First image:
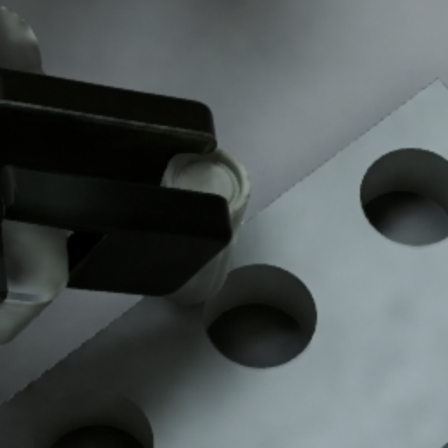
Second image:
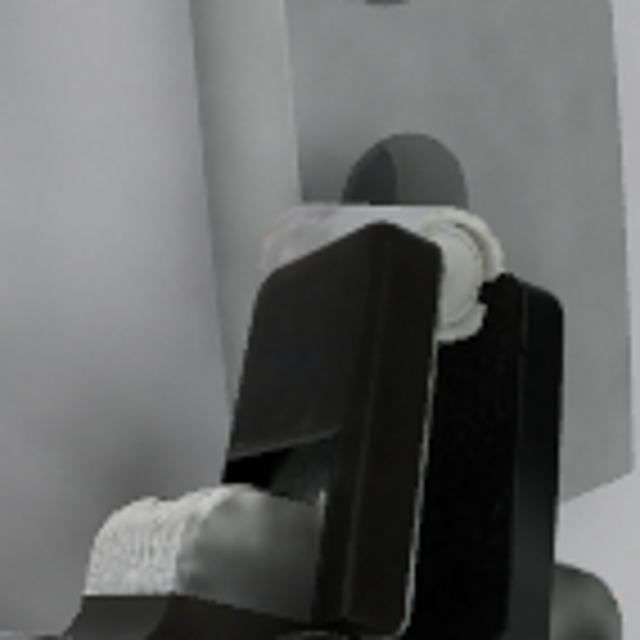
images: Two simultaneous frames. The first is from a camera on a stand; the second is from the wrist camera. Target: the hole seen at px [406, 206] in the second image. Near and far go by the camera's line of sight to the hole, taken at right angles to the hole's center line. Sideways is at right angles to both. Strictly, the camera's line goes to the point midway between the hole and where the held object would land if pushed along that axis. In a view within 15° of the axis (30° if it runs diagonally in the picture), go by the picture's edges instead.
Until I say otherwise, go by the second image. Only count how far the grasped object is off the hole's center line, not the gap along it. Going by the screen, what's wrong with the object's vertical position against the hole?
It's low
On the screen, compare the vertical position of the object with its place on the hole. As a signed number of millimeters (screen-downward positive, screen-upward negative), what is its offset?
+10.0 mm
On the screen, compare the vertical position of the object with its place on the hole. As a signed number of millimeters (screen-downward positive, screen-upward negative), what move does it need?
-10.0 mm
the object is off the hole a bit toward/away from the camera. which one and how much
toward, 11.0 mm
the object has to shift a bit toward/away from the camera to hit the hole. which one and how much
away, 11.0 mm
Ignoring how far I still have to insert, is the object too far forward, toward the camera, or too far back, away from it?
It's too far forward.
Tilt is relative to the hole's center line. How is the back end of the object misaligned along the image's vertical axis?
Tilted up
